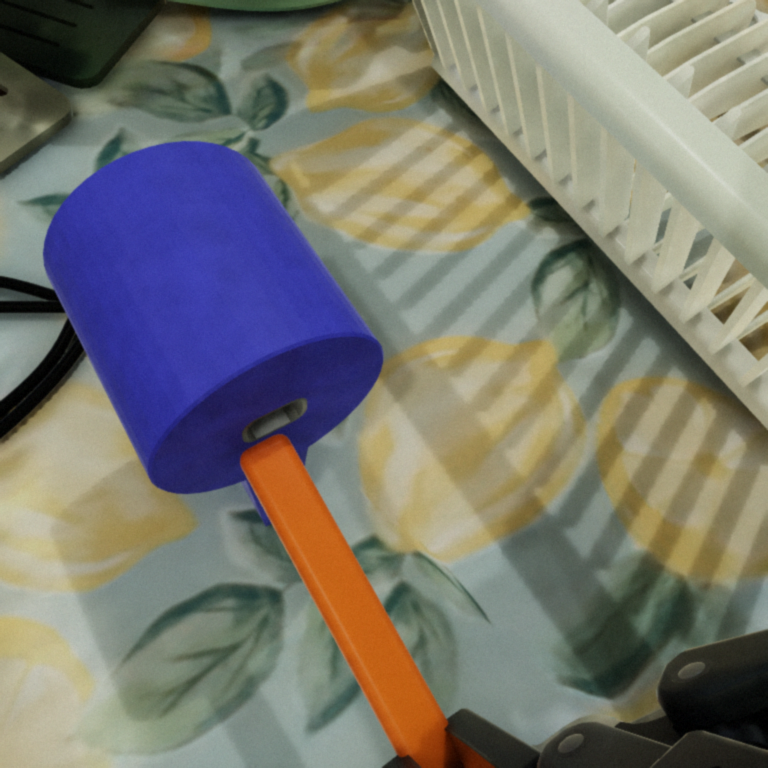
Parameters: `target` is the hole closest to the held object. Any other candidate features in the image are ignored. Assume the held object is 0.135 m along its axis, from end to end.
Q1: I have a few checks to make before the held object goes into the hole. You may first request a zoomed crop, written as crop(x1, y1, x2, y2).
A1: crop(150, 390, 390, 630)
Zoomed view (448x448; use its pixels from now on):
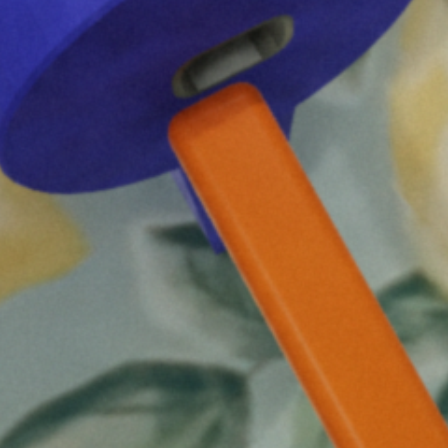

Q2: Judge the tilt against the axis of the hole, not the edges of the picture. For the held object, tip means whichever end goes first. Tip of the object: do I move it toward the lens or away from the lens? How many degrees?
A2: Away from the lens, 9°

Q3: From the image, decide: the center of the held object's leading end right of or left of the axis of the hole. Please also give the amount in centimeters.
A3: Left, 0.51 cm
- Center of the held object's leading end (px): (205, 100)
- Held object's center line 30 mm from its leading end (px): (339, 343)
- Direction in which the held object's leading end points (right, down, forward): [-0.51, -0.84, 0.18]
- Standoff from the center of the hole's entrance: 0.30 cm
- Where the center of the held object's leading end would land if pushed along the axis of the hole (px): (192, 78)
